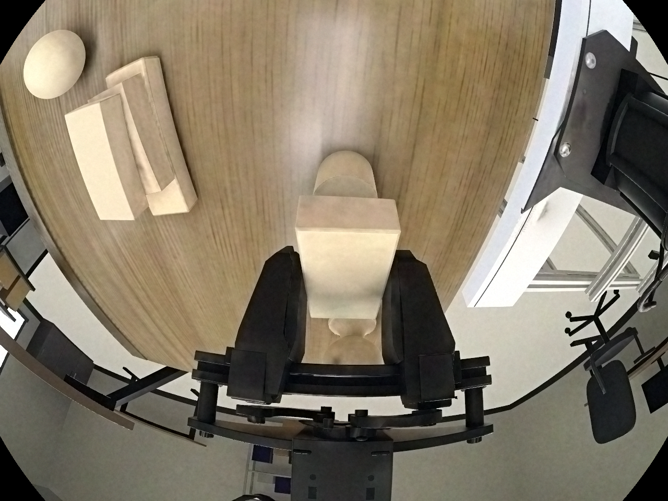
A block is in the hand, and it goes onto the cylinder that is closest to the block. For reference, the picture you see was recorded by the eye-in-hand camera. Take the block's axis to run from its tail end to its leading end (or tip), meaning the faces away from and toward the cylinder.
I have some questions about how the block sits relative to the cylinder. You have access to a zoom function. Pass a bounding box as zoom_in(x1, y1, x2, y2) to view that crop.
zoom_in(260, 140, 470, 350)
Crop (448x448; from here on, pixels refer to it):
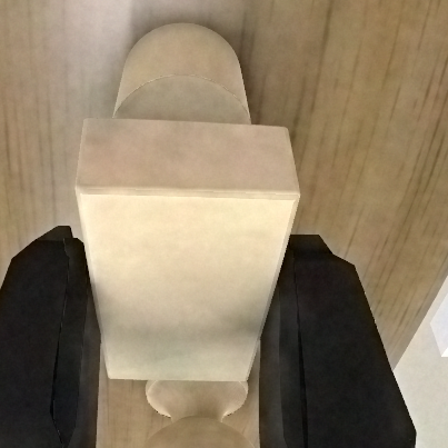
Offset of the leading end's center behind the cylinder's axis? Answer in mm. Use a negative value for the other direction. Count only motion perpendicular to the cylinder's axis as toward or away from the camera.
10
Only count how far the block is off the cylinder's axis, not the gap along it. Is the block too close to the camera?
No.
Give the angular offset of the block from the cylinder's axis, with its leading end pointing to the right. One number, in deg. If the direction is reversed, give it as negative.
0
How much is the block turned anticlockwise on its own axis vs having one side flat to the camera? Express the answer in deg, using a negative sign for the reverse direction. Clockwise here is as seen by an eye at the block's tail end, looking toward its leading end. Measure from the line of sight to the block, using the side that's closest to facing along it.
-1
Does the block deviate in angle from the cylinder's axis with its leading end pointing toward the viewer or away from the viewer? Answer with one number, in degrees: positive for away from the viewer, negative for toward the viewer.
-10
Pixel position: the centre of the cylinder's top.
(181, 141)
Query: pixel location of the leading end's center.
(182, 244)
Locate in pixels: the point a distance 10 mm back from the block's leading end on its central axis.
(181, 290)
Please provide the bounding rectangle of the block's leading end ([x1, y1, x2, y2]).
[83, 117, 290, 326]
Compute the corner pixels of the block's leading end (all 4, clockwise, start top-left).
(83, 117), (290, 121), (244, 326), (113, 323)
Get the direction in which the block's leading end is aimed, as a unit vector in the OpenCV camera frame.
[0.03, -0.79, 0.62]
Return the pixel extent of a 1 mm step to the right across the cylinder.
4.9
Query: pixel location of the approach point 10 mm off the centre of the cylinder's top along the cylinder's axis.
(180, 168)
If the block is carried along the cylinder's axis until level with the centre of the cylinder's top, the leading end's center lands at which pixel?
(182, 181)
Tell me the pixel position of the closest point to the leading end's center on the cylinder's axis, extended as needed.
(180, 201)
